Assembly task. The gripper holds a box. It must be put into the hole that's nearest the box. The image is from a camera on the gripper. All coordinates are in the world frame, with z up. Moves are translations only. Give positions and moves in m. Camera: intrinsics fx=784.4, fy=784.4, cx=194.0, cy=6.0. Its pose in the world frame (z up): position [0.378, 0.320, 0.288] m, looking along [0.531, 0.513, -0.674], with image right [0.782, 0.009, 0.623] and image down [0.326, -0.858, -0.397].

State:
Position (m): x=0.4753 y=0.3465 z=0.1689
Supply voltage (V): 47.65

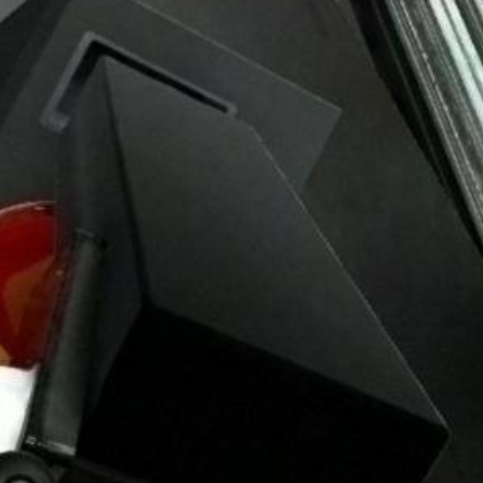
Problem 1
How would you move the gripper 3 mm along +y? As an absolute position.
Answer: x=0.4753 y=0.3495 z=0.1689
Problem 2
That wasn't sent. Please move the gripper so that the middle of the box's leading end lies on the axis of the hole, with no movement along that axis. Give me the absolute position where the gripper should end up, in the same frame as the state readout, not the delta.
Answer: x=0.4761 y=0.3460 z=0.1688
